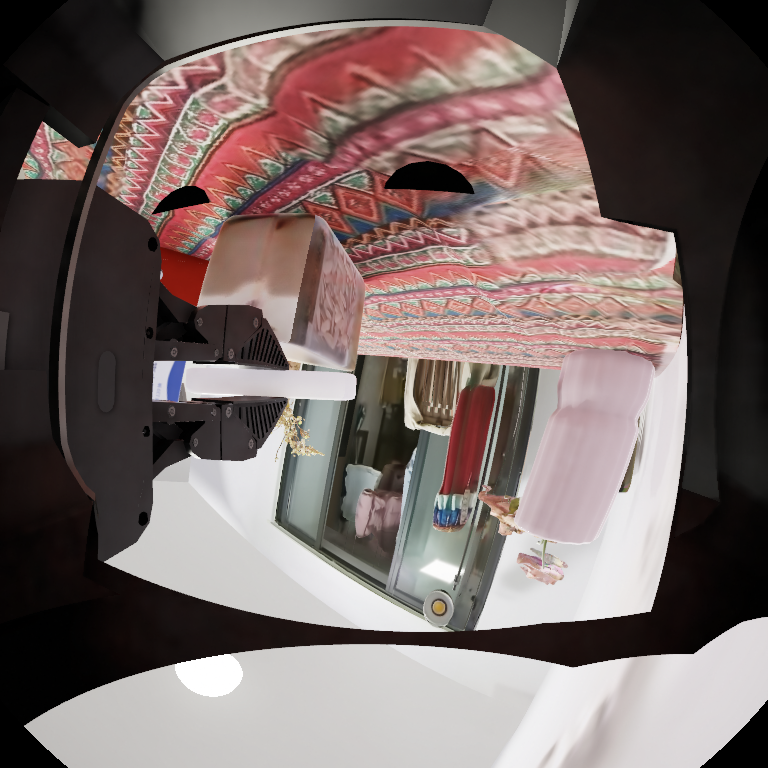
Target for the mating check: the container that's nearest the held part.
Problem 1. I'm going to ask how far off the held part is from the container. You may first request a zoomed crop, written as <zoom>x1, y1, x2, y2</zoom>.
<zoom>70, 230, 360, 520</zoom>
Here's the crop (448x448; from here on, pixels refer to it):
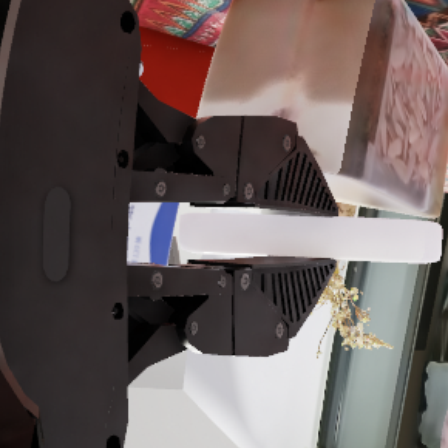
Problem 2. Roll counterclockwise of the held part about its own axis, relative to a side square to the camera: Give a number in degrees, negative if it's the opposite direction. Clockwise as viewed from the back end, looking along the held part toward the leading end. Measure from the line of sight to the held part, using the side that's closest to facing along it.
12
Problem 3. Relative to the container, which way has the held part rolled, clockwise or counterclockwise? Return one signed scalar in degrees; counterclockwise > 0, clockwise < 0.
-17
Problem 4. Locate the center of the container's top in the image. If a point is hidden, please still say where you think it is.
(327, 189)
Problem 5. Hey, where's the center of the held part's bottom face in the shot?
(319, 222)
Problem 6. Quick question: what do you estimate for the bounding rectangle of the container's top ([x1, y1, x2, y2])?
[180, 149, 442, 220]
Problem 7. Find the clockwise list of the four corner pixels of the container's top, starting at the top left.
(180, 149), (347, 172), (442, 220), (316, 198)
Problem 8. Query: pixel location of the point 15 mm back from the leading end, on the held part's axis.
(318, 249)
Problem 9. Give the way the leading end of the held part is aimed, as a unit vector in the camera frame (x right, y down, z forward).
[0.03, -1.00, 0.03]
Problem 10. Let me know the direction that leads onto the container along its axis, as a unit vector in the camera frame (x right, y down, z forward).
[0.19, -0.98, 0.07]
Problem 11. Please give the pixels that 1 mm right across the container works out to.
1.7
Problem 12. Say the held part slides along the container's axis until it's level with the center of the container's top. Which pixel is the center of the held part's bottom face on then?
(327, 186)
